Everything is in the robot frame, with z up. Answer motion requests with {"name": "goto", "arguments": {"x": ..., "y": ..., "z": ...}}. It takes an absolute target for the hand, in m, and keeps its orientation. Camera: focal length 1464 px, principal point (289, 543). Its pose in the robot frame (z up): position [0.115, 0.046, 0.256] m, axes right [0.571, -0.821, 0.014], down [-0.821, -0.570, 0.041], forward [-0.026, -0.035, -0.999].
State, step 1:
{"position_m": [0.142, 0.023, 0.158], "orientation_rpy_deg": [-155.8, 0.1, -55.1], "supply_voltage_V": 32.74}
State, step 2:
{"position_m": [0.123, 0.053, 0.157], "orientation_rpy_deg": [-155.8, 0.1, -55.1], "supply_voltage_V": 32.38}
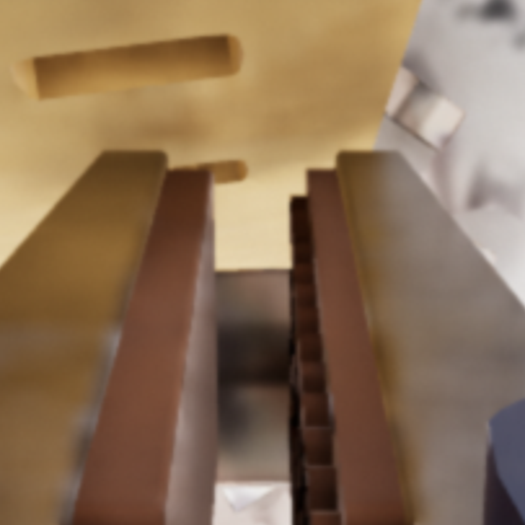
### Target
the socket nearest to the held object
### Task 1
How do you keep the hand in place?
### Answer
{"name": "goto", "arguments": {"x": 0.123, "y": 0.053, "z": 0.157}}
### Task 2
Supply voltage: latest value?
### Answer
32.38 V
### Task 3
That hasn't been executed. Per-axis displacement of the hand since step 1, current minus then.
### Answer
[-0.019, 0.030, -0.001]
